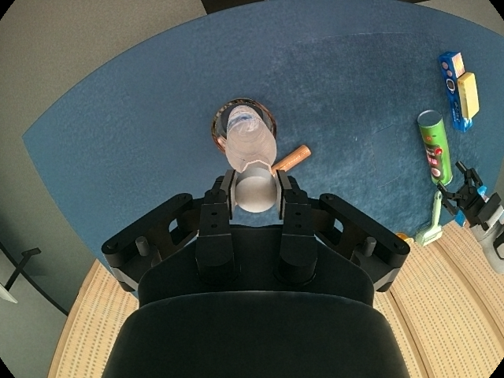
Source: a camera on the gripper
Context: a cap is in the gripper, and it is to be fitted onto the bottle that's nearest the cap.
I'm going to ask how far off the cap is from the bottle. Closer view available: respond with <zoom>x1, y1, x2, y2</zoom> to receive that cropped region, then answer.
<zoom>200, 120, 300, 220</zoom>
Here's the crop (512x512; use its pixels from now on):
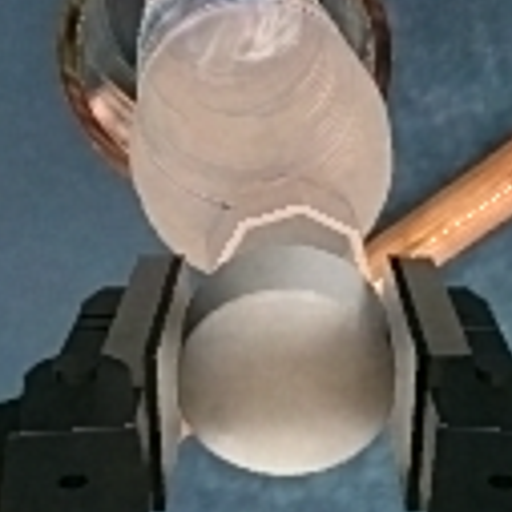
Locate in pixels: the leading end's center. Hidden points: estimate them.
[285, 337]
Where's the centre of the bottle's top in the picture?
[292, 279]
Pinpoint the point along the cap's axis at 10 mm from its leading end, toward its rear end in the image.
[286, 375]
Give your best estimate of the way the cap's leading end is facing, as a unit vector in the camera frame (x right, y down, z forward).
[0.01, -0.53, 0.85]
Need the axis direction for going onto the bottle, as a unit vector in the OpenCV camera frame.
[-0.08, -0.50, 0.86]
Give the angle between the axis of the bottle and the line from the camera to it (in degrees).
27°
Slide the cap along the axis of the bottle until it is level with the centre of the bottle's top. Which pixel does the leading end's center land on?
[279, 307]
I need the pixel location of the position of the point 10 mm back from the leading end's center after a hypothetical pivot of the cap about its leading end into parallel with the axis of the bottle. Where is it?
[292, 372]
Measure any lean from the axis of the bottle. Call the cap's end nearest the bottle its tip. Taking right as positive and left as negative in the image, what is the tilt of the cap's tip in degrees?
6°
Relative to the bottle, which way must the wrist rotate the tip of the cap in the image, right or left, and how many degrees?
Left, 6 degrees
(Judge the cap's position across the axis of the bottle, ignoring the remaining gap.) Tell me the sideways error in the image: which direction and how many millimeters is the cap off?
Left, 2.8 mm
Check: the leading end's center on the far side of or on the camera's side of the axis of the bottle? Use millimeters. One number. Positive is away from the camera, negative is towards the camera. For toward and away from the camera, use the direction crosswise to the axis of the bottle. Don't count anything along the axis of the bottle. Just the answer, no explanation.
4.2
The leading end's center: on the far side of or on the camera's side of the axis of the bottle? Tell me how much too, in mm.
far side, 4.2 mm
